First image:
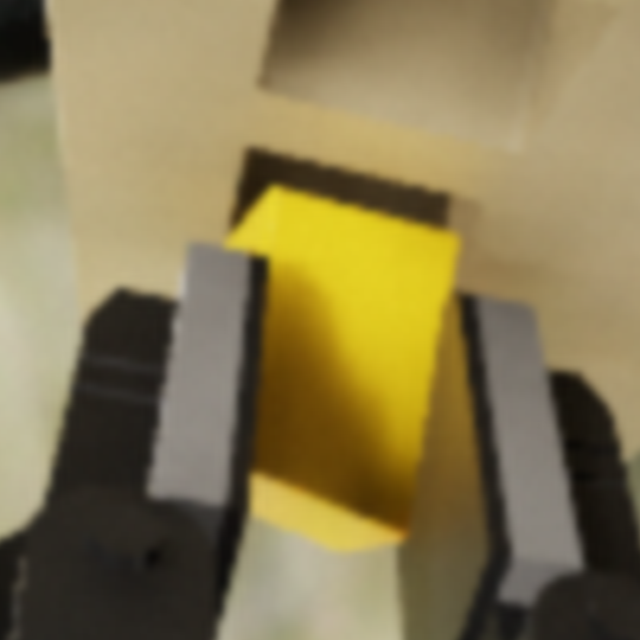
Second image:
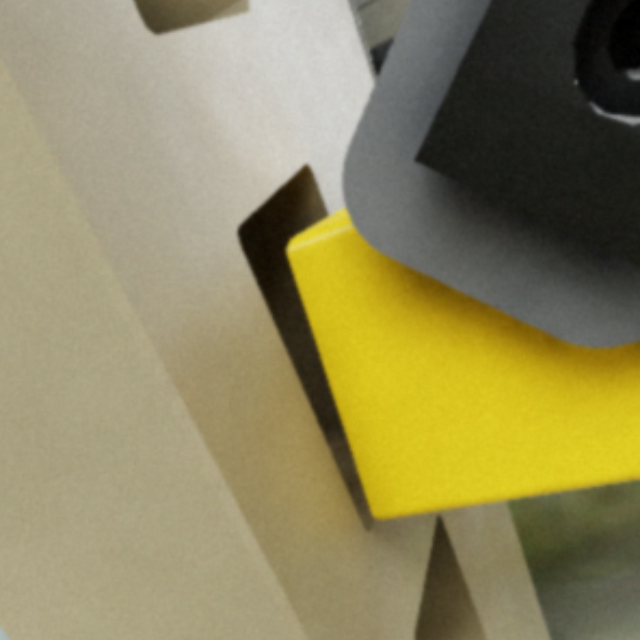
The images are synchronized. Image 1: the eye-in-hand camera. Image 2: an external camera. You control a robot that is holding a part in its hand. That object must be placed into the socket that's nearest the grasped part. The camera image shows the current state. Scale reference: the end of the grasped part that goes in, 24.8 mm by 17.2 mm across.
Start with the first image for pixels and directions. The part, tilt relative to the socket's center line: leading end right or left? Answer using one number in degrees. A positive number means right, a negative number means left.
-0.7

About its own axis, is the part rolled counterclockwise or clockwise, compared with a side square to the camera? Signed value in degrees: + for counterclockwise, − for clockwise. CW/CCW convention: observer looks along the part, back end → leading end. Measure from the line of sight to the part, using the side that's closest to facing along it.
-11.0

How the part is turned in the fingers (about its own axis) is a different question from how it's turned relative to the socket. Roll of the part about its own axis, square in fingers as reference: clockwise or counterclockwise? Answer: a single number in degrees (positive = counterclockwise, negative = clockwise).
-5.0

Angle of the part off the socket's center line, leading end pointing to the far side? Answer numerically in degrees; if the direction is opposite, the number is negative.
-1.6

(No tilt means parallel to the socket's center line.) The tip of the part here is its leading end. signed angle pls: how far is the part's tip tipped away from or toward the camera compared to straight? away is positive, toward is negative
-1.6°

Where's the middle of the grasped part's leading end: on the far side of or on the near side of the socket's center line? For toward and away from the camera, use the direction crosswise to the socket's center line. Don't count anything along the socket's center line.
Far side

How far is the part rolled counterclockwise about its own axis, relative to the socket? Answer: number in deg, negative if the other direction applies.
-7.7

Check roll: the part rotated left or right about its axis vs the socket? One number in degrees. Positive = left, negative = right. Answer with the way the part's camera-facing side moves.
-7.7
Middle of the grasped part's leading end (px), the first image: (336, 239)
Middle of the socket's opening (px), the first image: (347, 222)
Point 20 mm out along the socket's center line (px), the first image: (300, 433)
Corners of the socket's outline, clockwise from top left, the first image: (245, 145), (489, 202), (432, 287), (225, 238)
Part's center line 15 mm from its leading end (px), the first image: (303, 398)
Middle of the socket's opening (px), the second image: (338, 345)
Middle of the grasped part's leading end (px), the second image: (357, 360)
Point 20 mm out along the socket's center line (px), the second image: (580, 273)
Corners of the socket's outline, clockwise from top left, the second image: (234, 230), (308, 161), (405, 419), (368, 538)
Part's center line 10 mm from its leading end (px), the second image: (470, 330)
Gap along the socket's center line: 1.3 mm
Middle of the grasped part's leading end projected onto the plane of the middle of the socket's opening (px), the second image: (343, 364)
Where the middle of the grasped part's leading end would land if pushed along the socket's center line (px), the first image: (339, 226)

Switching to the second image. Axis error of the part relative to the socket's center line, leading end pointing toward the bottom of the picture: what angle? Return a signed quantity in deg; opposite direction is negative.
-1.2
